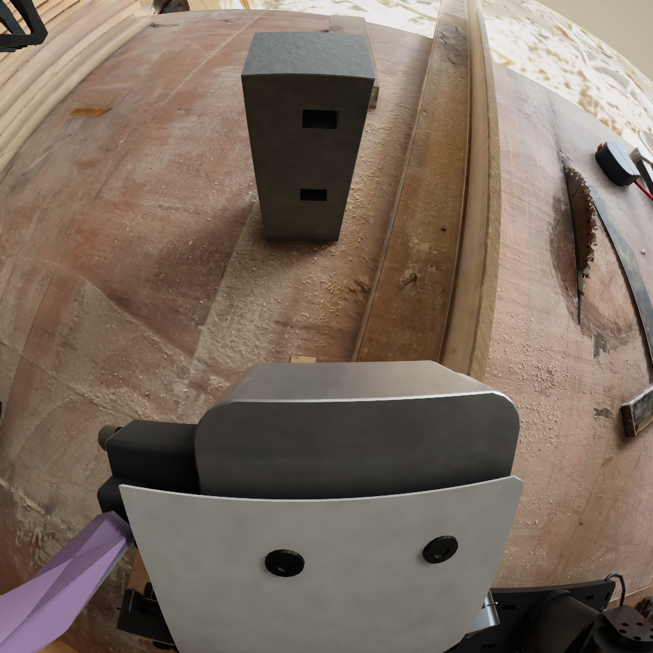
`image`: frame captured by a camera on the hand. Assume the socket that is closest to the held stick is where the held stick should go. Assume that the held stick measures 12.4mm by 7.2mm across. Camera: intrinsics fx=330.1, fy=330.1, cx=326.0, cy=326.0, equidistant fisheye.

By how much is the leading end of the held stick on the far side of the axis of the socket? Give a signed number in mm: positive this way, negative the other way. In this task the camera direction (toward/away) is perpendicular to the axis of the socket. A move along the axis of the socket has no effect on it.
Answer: -11
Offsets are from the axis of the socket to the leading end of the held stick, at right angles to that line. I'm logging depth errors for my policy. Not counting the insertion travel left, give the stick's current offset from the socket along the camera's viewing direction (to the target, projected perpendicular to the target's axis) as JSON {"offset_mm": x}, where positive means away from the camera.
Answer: {"offset_mm": -11}
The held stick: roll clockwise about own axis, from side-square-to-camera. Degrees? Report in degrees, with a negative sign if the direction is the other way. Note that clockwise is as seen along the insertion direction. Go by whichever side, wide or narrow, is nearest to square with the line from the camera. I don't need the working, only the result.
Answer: 6
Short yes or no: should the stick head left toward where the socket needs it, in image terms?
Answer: No
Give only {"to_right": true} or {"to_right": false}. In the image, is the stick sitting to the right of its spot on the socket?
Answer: {"to_right": false}
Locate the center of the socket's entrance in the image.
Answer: [313, 195]
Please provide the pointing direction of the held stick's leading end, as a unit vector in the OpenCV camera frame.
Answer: [-0.02, -0.96, 0.28]
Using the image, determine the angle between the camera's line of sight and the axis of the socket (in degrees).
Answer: 52
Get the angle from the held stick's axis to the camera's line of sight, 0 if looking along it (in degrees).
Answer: 79
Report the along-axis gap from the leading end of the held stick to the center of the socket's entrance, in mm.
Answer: 106
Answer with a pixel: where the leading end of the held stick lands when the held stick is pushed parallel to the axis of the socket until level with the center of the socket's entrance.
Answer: [303, 184]
